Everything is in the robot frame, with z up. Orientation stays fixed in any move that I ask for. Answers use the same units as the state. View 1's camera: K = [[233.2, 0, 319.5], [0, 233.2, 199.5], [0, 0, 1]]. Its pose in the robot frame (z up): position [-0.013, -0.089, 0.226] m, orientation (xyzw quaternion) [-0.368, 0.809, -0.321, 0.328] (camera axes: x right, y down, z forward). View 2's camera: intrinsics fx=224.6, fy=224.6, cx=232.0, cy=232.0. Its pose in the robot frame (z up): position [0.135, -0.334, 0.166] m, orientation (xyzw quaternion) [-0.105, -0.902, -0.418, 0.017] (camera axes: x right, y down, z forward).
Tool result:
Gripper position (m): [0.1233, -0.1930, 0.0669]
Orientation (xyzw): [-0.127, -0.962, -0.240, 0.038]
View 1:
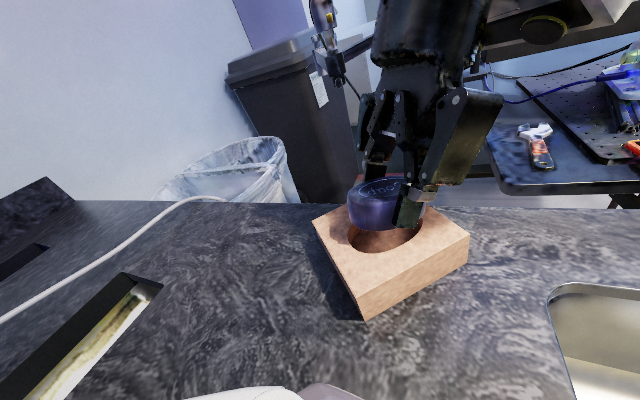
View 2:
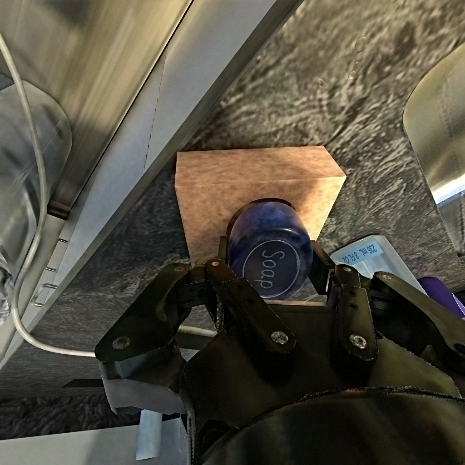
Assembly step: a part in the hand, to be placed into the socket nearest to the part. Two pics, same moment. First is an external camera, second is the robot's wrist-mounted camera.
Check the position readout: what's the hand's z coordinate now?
0.0669
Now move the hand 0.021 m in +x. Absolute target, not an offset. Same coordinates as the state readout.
[0.1443, -0.1930, 0.0669]
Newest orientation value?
[-0.127, -0.962, -0.240, 0.038]
